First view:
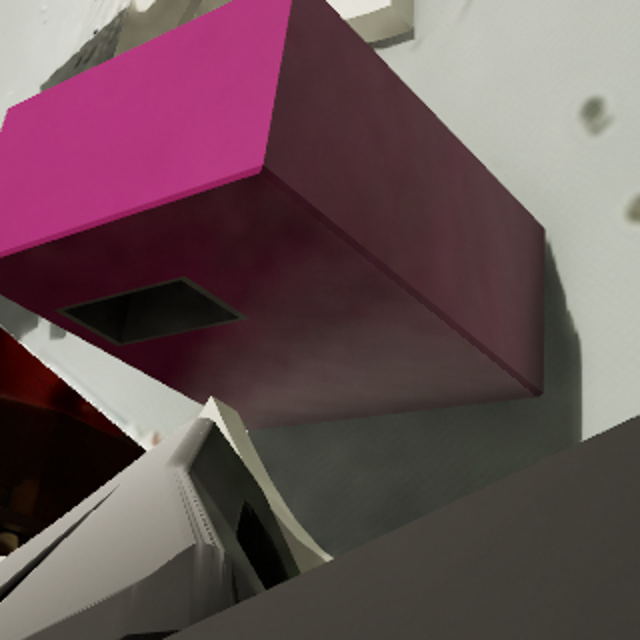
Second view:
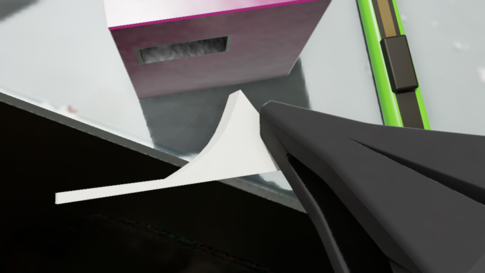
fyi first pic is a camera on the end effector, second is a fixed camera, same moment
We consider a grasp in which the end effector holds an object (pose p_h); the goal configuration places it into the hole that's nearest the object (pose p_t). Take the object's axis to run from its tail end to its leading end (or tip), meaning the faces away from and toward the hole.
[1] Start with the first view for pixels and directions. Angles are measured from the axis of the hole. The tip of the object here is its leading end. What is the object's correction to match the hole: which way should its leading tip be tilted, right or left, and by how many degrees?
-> Right, 3.3 degrees
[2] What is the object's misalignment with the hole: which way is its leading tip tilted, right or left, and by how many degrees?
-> Left, 3.3 degrees
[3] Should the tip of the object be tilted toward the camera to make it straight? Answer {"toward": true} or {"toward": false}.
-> {"toward": false}
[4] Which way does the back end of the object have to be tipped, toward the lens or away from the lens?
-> Toward the lens
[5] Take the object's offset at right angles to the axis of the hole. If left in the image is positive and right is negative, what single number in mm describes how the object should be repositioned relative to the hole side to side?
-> +13.6 mm
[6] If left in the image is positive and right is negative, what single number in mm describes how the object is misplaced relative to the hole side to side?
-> -13.6 mm
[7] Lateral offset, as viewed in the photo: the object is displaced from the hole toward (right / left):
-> Right
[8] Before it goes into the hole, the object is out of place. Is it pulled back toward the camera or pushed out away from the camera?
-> Pulled back
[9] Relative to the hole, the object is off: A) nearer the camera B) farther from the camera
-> A
